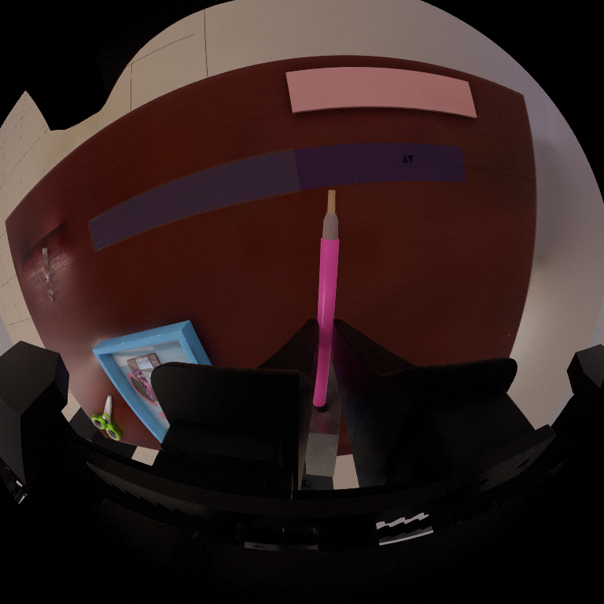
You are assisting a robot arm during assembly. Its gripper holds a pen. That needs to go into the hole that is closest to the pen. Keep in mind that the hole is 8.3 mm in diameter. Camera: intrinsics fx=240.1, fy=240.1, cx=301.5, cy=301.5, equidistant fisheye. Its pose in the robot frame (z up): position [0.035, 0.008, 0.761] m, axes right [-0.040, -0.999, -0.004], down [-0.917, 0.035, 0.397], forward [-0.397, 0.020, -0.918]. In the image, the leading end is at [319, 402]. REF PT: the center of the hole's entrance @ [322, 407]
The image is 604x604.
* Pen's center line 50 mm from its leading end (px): [325, 326]
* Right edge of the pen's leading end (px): [325, 402]
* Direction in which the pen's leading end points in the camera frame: [-0.02, 0.91, 0.41]
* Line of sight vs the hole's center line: 41 degrees
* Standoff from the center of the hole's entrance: 2 mm
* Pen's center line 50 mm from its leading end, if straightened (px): [318, 325]
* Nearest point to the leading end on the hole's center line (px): [322, 404]
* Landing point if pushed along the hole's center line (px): [319, 404]
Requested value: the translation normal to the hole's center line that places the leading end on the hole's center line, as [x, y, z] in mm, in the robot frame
[0.0, -1.7, 2.1]
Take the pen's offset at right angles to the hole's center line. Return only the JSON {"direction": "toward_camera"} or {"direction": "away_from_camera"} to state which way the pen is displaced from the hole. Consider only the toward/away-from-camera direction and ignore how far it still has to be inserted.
{"direction": "away_from_camera"}
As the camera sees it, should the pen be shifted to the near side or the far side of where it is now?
the near side
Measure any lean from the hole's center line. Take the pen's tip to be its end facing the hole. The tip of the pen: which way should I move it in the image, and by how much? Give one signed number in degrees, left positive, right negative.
-3°
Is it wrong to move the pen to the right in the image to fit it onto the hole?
No
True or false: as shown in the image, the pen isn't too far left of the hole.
False
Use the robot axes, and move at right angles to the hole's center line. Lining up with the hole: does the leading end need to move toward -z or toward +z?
+z
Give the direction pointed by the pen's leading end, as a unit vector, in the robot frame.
[-1.00, 0.05, -0.01]
